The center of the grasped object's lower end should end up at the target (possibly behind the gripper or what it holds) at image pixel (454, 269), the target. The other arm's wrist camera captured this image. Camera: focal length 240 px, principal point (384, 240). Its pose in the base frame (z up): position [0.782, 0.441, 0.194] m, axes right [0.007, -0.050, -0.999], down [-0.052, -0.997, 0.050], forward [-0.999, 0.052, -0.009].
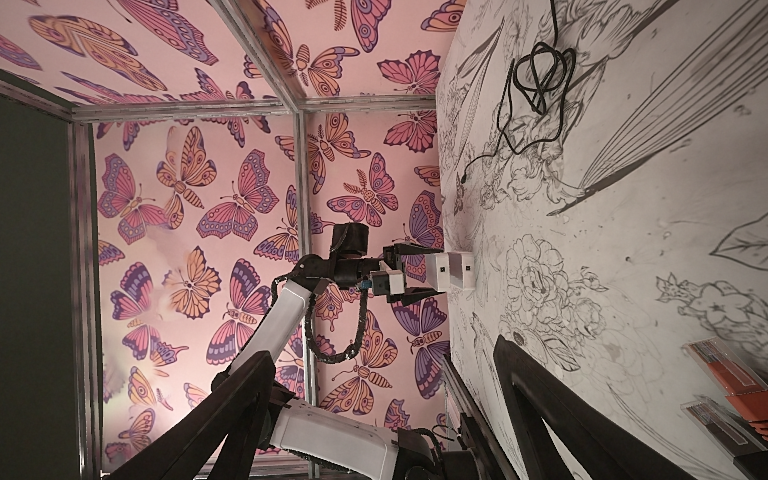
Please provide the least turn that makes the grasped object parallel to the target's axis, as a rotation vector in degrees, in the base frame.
[-1, -1, 0]

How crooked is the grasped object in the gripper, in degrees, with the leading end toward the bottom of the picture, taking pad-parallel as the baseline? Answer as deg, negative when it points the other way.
1

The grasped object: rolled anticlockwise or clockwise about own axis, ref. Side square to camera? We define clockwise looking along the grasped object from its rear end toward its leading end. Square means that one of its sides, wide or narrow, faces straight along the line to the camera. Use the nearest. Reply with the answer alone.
Clockwise

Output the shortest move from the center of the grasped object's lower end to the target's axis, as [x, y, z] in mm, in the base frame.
[-10.9, -3.2, 0.0]

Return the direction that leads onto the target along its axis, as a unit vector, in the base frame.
[0.00, 0.00, -1.00]

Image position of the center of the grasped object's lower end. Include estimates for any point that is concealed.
(442, 268)

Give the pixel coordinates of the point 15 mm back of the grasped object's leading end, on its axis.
(434, 269)

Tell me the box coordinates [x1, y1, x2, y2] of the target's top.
[446, 251, 464, 291]

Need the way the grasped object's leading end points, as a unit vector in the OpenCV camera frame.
[1.00, -0.07, 0.02]

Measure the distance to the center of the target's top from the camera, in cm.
48.9 cm

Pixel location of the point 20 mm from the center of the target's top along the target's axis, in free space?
(443, 269)

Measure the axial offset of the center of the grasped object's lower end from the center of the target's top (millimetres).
25.5 mm

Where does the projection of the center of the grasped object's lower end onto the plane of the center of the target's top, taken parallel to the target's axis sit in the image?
(455, 268)

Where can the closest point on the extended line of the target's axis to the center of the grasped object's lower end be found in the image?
(441, 270)
